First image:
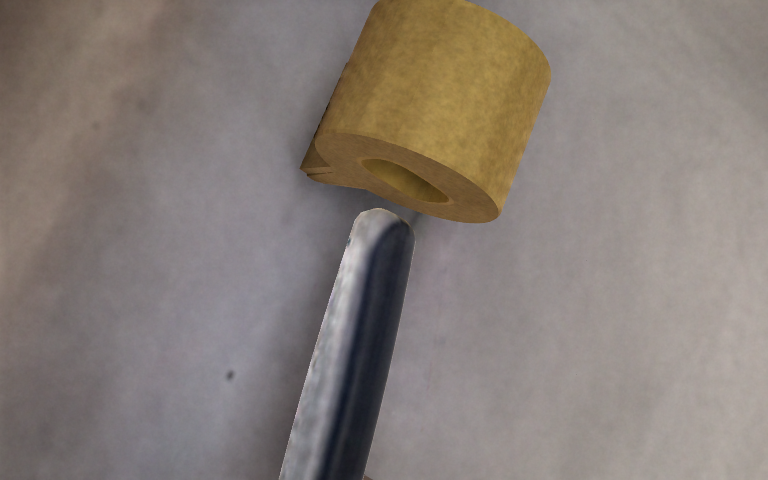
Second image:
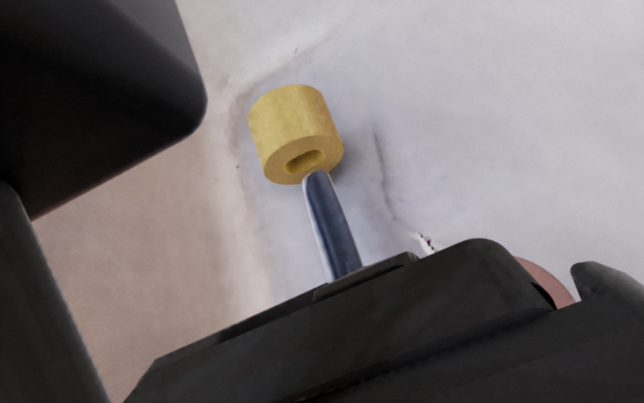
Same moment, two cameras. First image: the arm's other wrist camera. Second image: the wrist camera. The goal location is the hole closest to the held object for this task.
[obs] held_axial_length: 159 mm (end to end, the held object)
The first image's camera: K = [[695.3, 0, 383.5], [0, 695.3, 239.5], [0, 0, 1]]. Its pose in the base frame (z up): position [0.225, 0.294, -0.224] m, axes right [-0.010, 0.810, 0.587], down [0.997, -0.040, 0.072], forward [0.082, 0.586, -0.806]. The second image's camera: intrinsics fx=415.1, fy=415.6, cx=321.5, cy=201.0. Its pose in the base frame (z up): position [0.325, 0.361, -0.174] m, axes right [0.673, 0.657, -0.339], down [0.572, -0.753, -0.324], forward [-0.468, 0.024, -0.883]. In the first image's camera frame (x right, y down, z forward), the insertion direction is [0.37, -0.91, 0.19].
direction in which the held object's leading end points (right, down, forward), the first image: [0.24, -0.91, 0.33]
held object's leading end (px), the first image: (389, 214)
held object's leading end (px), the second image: (313, 174)
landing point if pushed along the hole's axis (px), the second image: (309, 162)
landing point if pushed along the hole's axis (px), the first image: (402, 185)
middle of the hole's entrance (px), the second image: (304, 161)
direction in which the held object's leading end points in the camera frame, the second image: [-0.25, -0.76, 0.59]
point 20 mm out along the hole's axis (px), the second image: (318, 200)

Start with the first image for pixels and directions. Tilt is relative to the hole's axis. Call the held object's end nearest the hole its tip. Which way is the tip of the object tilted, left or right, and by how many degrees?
Left, 7 degrees

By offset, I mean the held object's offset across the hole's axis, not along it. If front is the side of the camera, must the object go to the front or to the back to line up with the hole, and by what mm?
To the front, 3 mm.

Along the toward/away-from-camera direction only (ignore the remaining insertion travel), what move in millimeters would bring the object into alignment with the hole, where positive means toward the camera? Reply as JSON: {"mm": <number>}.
{"mm": 3}
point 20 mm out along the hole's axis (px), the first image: (364, 280)

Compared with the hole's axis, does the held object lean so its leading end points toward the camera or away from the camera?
away

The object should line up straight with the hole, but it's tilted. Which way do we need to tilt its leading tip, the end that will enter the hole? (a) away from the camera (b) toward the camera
b
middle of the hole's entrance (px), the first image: (405, 181)

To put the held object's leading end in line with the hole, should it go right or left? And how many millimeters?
0 mm
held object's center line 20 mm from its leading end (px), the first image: (363, 315)
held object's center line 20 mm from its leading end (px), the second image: (325, 210)

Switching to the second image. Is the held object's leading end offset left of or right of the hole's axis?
right

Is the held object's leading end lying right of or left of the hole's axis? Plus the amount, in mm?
2 mm right

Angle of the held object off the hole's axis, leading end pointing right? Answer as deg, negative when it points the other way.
1
